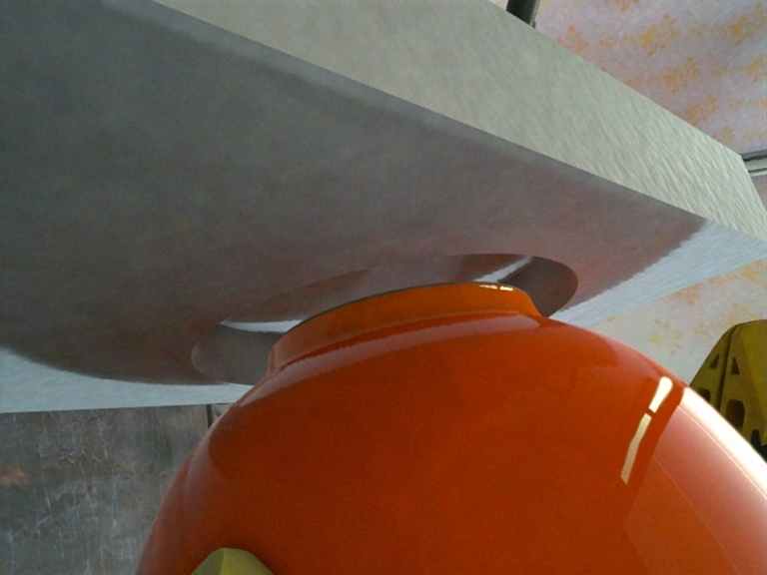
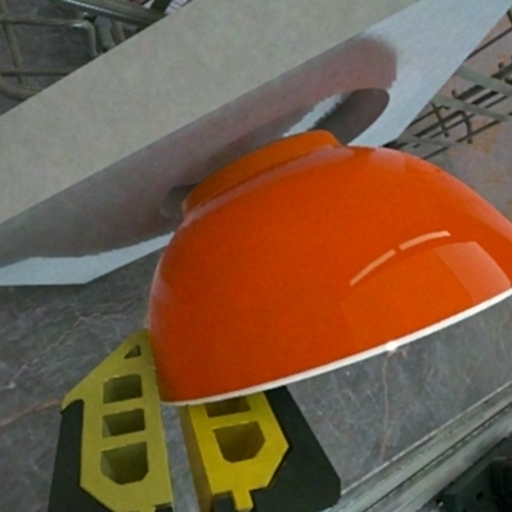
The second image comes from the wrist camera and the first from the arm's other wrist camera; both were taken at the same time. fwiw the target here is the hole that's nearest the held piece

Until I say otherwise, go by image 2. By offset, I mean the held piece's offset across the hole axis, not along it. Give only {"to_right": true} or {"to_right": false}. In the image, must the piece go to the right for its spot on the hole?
{"to_right": true}

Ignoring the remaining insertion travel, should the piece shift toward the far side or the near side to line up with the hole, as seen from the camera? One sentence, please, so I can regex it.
It should shift toward the far side.

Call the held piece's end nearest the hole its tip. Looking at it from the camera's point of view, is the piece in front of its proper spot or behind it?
front
